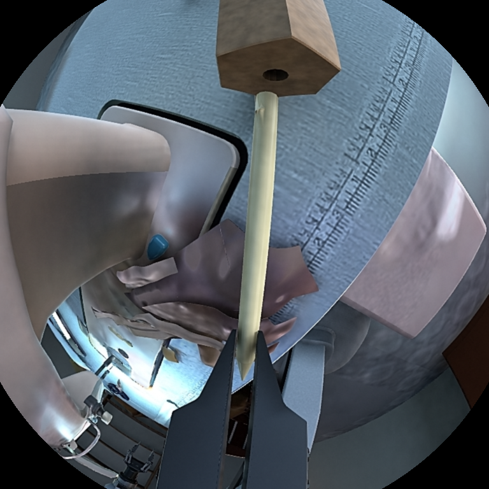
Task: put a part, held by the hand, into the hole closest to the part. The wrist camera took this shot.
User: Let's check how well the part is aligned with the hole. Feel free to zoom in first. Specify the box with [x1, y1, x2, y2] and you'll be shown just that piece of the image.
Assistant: [210, 60, 360, 210]
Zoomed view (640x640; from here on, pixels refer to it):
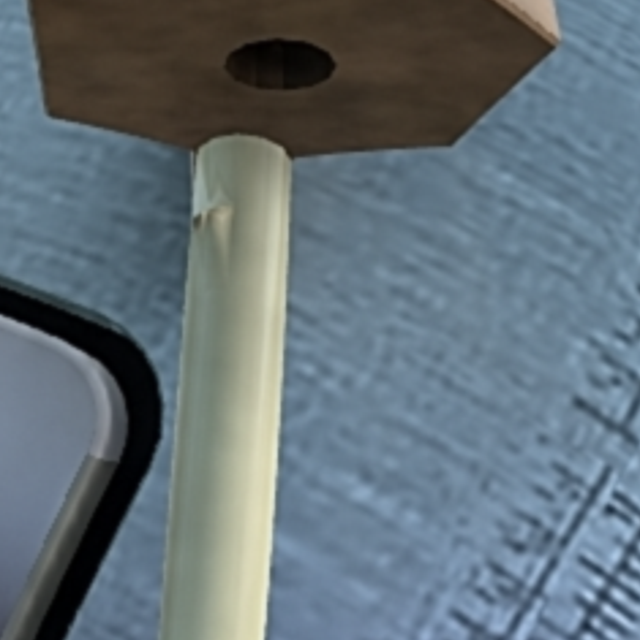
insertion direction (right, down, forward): [-0.01, -0.95, -0.32]
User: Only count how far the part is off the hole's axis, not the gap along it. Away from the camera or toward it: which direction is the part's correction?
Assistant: Toward the camera.
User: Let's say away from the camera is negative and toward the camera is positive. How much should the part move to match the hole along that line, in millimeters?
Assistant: +1.9 mm
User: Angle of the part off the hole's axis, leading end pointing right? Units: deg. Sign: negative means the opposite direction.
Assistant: 3.3
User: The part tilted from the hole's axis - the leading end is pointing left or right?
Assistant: right
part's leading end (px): [243, 160]
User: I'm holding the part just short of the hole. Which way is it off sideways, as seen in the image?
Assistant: Left.
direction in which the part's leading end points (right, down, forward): [0.08, -0.99, -0.15]
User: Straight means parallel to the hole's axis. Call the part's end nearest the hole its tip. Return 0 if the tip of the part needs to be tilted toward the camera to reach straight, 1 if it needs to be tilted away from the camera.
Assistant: 0
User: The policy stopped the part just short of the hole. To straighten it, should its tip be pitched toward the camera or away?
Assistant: Its tip should be pitched toward the camera.
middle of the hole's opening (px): [280, 65]
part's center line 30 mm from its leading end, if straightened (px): [247, 511]
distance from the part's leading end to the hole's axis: 3.8 mm
